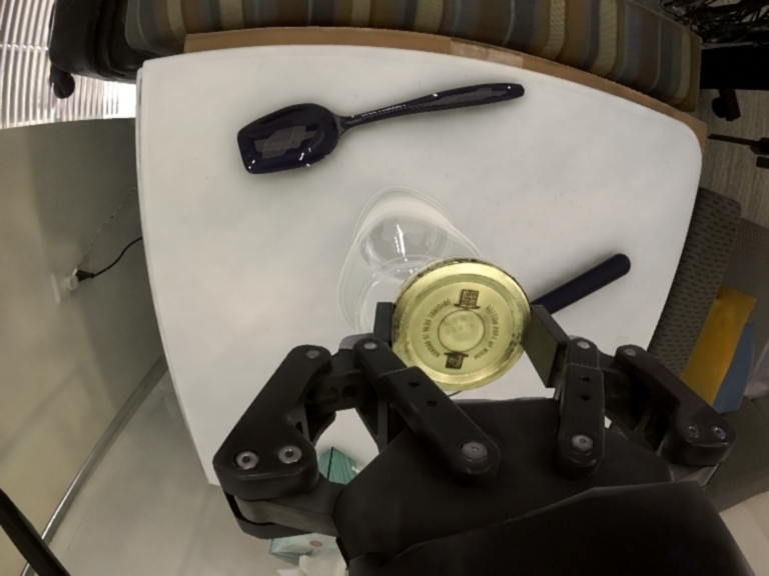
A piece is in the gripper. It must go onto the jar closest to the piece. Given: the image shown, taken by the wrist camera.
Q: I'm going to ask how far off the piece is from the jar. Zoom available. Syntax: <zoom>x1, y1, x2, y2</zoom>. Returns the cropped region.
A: <zoom>350, 170, 710, 530</zoom>
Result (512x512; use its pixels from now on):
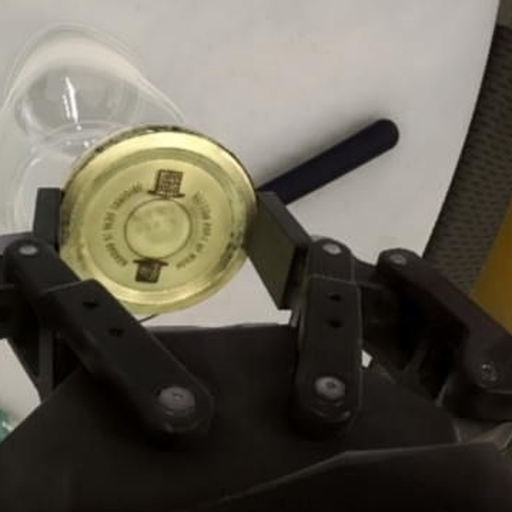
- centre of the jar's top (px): (94, 219)
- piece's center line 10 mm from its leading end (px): (159, 230)
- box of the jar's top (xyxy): [7, 137, 179, 288]
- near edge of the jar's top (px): (71, 140)
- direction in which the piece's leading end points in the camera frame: [0.03, -0.36, 0.93]
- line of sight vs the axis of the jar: 30°
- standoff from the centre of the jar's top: 6.6 mm
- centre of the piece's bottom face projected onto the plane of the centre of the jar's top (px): (151, 206)
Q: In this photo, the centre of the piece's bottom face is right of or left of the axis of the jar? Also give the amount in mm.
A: 19.7 mm right
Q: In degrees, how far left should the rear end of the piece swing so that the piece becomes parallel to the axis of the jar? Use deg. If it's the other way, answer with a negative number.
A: -1
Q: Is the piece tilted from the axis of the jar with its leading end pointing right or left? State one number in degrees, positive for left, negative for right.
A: -1
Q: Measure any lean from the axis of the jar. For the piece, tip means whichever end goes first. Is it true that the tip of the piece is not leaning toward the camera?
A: Yes
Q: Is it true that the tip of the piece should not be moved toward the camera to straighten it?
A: No
